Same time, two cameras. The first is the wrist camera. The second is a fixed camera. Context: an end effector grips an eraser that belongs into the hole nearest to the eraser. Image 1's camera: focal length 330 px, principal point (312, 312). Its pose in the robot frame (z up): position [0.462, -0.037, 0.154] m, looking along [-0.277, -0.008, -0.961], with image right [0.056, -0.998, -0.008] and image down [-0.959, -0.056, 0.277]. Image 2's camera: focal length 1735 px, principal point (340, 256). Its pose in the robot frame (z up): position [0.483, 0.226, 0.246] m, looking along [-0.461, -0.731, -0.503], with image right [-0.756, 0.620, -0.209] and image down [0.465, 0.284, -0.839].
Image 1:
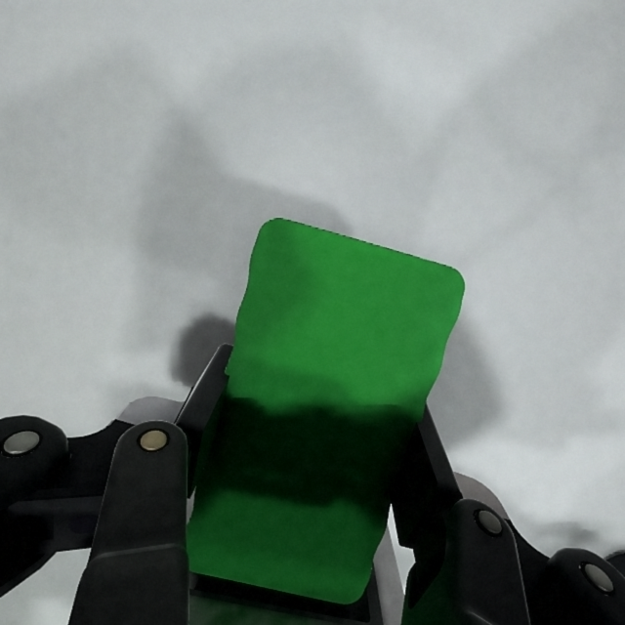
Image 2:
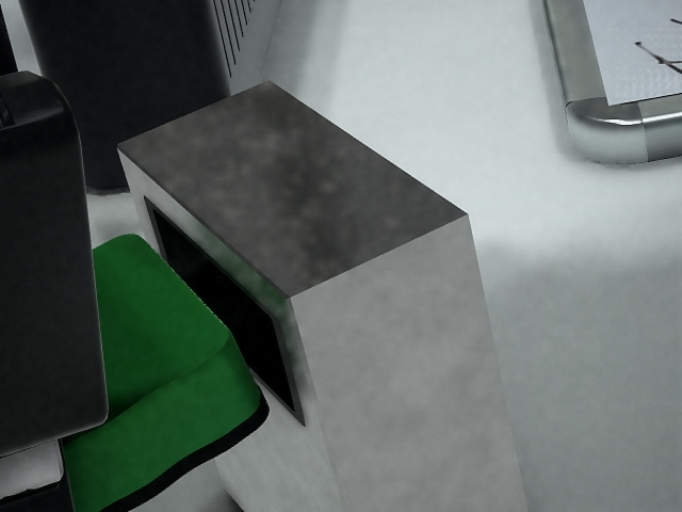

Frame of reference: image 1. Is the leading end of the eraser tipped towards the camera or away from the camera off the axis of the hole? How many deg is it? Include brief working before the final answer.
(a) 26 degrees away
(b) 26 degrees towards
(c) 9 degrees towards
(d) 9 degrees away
If it were straight, the eraser would be seen about 37° from end-on
It's seen about 46° from end-on
Its rear end leans 46 - 37 = 9° away from the camera, so its leading end points towards the camera
Answer: c
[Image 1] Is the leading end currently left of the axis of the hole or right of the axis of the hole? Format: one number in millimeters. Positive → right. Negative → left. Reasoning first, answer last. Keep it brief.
Leading end at (271, 560), hole at (283, 567)
Gap along the axis ≈ 5.2 mm
Pushed straight in, it lands at (268, 572)
Its miss has a component of 12.8 px left
Scale that way ≈ 3.08 px/mm
Offset = 12.8 / 3.08 = 4.2 mm
Answer: -4.2
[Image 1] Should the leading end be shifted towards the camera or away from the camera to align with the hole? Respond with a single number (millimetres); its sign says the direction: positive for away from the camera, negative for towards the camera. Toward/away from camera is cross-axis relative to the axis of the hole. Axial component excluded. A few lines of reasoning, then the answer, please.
Image 1: leading end at (271, 560), hole at (283, 567)
Image 2: leading end at (204, 316), hole at (221, 306)
Let g be the gap along the axis, d the offset away from image 1's camera, and s the offset to the right in image 1
s ≈ -4.1 mm
In image 1 it looks 0.5 mm out along the axis: 0.6 g + 0.8 d + 0.02 s = 0.5
In image 2 it looks 3.8 mm out along the axis: 0.97 g + 0.16 d + 0.18 s = 3.8
Solving: g = 5.2 mm, d = -3.2 mm
Answer: 3.2
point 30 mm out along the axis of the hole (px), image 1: (305, 497)
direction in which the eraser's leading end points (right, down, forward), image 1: [-0.27, 0.96, 0.12]
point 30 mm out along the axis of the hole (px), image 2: (81, 371)
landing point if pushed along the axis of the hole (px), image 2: (228, 305)
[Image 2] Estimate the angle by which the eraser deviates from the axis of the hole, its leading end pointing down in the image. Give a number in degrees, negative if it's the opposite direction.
-7
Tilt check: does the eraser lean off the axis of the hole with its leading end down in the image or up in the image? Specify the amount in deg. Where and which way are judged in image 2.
7 degrees up
